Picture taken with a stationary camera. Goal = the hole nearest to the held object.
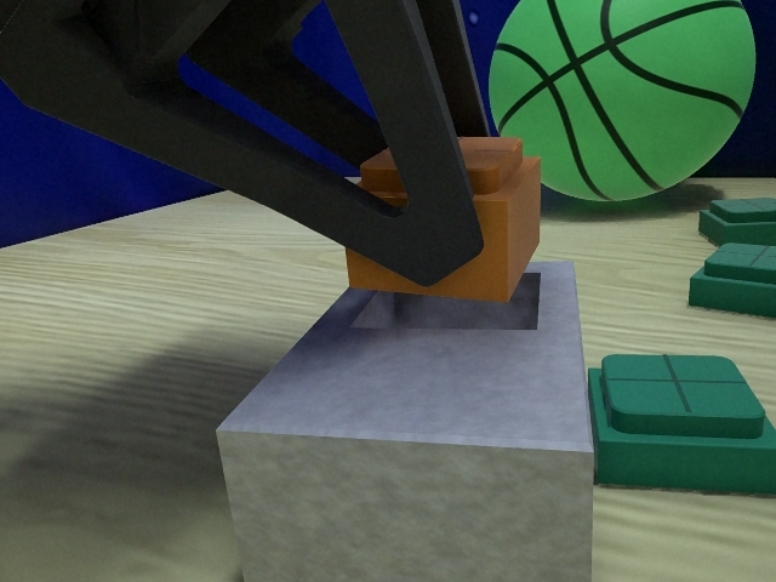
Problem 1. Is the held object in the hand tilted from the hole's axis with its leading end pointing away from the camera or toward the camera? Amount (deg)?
away, 6°
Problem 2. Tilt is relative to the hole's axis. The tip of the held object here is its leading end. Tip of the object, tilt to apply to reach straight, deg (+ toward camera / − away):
6°
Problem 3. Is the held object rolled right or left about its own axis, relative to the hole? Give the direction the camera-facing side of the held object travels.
left
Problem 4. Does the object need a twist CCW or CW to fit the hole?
It needs a 9° twist CCW.
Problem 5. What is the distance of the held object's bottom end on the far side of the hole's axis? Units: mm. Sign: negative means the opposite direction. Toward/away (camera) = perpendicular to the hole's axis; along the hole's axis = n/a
+0.5
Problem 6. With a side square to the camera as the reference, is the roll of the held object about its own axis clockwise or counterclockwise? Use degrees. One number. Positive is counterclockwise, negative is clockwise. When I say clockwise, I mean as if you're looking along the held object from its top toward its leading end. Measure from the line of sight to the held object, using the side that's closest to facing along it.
-18
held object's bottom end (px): (449, 263)
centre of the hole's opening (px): (453, 297)
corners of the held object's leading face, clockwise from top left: (349, 287), (405, 234), (539, 242), (507, 303)
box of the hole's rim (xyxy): [349, 272, 540, 330]
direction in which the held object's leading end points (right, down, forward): [0.08, 0.91, 0.41]
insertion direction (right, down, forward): [0.08, 0.95, 0.31]
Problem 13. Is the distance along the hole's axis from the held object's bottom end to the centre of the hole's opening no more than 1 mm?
no
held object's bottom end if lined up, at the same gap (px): (451, 264)
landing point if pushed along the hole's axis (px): (451, 297)
